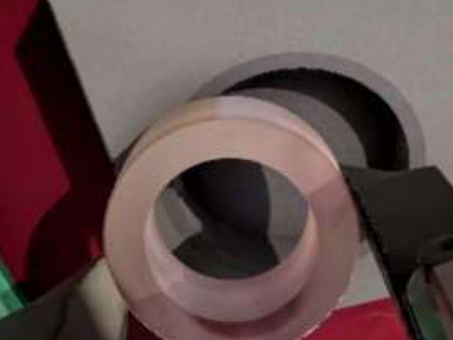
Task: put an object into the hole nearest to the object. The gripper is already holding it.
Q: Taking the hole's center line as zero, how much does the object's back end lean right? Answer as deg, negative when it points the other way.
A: -1
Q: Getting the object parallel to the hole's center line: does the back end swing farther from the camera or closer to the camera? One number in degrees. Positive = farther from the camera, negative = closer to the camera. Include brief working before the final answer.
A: If it were straight, the object would be seen about 36° from end-on
It's seen about 19° from end-on
Its back end leans 36 - 19 = 17° closer to the camera, so its leading end points farther from the camera
Answer: 17
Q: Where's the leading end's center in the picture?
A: (230, 207)
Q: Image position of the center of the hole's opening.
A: (291, 173)
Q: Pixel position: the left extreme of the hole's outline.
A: (176, 191)
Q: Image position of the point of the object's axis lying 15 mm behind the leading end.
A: (230, 237)
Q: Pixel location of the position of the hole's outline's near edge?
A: (277, 69)
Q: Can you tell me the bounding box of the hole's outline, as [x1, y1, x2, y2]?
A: [174, 68, 409, 265]
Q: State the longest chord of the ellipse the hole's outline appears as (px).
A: 236 px
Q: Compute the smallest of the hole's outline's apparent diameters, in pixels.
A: 195 px
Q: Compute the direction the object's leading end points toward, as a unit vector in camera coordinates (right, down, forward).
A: [0.03, -0.20, 0.98]
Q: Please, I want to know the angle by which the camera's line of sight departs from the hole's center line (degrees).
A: 34°
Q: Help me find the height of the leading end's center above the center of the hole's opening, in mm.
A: 9.5 mm
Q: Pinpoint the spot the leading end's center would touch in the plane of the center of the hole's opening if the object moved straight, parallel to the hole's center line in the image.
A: (228, 178)
